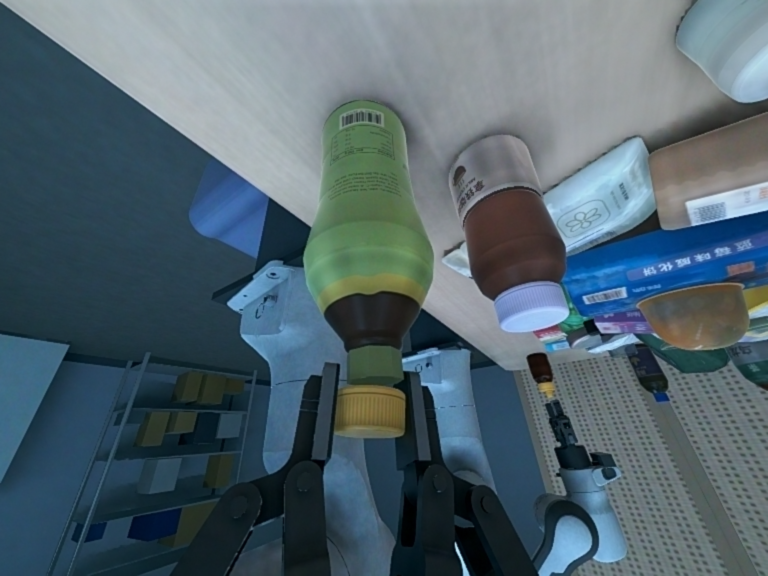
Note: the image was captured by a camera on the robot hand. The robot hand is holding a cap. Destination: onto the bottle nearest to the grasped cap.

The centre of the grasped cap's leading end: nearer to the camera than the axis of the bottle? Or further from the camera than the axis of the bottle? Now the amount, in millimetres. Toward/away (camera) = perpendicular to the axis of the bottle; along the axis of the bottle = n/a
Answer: Unclear from this view: somewhere between 4.0 mm nearer and 7.0 mm further. A closer look or another angle would help.
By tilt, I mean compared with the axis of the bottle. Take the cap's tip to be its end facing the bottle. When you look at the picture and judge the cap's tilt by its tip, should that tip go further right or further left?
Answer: The tip should go further left.
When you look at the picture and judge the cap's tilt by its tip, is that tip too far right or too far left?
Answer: The tip is too far right.
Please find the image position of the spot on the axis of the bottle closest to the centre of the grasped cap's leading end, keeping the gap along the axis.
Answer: [375, 393]
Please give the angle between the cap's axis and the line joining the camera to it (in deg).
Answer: 77°
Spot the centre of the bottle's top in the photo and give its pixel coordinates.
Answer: [375, 381]
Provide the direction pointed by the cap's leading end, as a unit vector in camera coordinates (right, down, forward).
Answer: [0.02, -0.83, 0.56]
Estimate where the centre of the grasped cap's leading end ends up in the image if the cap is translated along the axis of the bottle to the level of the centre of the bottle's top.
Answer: [369, 381]
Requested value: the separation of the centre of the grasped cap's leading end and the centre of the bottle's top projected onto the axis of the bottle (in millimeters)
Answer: 5.1 mm
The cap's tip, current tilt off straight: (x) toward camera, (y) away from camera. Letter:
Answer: y
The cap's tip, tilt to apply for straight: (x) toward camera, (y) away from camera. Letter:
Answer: x
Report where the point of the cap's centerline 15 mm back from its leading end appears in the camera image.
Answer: [368, 430]
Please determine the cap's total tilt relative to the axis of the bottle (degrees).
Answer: 7°
